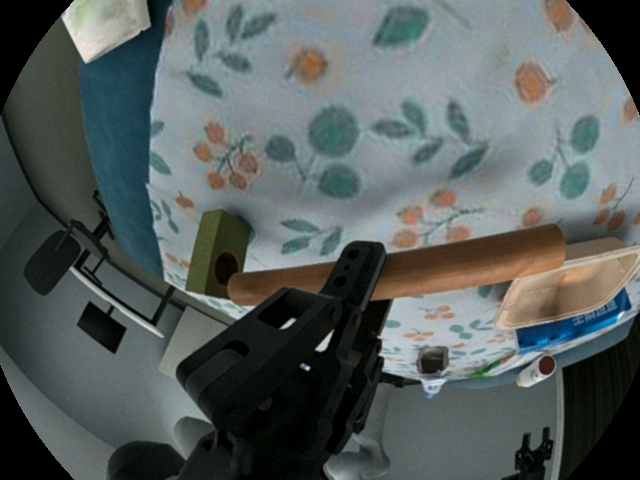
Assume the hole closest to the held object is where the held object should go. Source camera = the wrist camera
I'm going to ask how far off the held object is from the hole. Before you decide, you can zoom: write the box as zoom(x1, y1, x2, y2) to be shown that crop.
zoom(170, 210, 370, 410)
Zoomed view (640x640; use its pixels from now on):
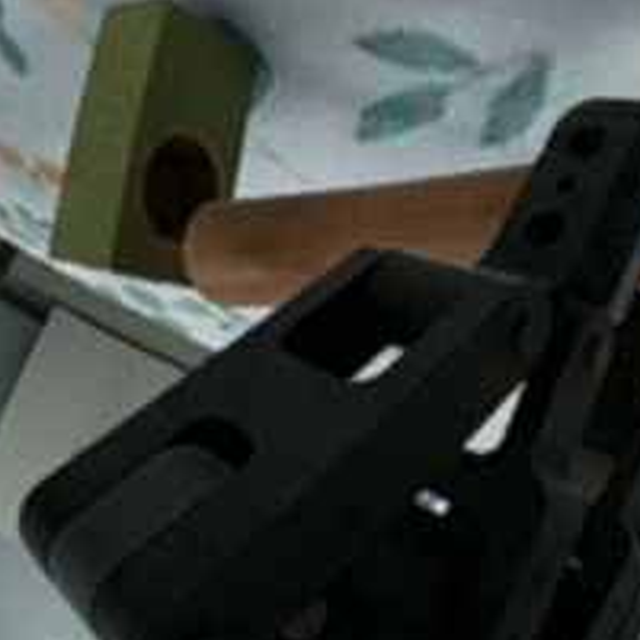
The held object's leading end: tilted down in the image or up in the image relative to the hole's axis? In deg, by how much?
7° down
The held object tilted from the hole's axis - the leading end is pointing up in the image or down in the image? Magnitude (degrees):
7° down
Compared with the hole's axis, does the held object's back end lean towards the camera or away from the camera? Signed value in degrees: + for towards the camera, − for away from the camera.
5
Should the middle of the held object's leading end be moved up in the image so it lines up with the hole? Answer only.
Yes
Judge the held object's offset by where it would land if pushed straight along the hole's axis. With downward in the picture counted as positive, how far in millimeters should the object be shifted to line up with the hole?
-15.7 mm
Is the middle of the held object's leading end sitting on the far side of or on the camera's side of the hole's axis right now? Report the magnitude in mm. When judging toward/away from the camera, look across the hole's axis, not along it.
4.8 mm to the camera's side
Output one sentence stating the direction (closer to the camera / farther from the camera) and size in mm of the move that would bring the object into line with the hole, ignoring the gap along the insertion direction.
Move it 4.8 mm farther from the camera.
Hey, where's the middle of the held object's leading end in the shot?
(217, 253)
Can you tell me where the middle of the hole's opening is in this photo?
(182, 190)
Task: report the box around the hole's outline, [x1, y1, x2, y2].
[143, 134, 217, 244]
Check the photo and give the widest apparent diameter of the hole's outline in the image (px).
110
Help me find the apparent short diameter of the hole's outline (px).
74
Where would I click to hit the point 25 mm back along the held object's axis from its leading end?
(292, 248)
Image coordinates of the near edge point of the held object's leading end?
(178, 252)
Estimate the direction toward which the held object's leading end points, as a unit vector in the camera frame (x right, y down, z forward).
[-0.89, 0.17, 0.43]
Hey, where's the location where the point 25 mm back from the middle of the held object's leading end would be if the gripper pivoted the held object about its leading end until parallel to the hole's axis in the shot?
(297, 261)
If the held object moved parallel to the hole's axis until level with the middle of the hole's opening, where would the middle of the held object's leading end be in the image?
(166, 247)
